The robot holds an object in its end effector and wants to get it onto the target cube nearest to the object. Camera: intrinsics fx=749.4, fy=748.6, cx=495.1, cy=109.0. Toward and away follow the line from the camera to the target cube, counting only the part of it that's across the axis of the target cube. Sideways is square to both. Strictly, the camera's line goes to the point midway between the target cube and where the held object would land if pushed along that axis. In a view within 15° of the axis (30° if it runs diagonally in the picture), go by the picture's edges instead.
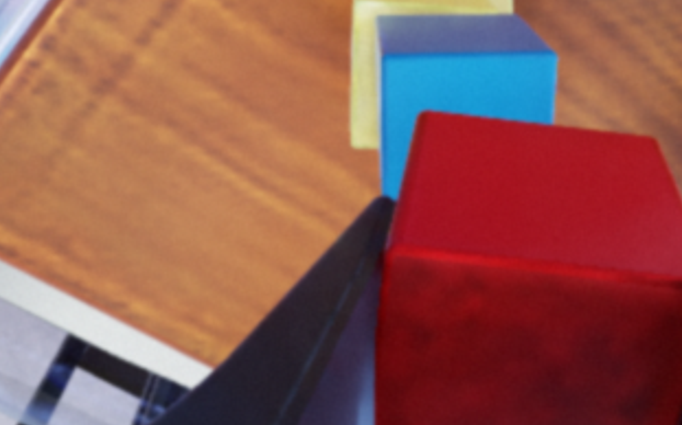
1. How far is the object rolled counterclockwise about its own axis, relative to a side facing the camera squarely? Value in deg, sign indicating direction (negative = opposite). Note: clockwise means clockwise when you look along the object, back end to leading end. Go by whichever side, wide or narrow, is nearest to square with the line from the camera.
-12
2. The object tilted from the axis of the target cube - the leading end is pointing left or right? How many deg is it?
12° right
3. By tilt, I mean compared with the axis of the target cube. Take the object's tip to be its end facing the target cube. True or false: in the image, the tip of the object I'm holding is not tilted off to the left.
True
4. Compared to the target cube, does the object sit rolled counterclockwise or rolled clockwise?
Clockwise
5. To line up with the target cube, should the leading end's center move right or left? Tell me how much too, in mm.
1.8 mm left
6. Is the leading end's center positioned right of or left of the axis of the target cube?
Right
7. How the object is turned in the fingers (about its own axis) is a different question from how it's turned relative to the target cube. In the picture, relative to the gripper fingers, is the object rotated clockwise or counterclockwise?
It's rotated clockwise.
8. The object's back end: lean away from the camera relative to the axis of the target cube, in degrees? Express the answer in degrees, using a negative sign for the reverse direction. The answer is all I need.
0
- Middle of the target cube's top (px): (469, 137)
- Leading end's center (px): (521, 222)
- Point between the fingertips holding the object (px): (517, 221)
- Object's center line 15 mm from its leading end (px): (525, 297)
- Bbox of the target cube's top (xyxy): [379, 50, 558, 221]
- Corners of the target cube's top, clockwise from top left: (379, 54), (558, 50), (549, 210), (384, 221)
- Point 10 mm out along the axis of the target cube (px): (480, 161)
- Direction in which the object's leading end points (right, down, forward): [0.00, -0.42, 0.91]
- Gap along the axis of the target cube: 30.7 mm
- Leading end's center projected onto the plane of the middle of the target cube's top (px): (480, 134)
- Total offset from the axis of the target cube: 1.8 mm
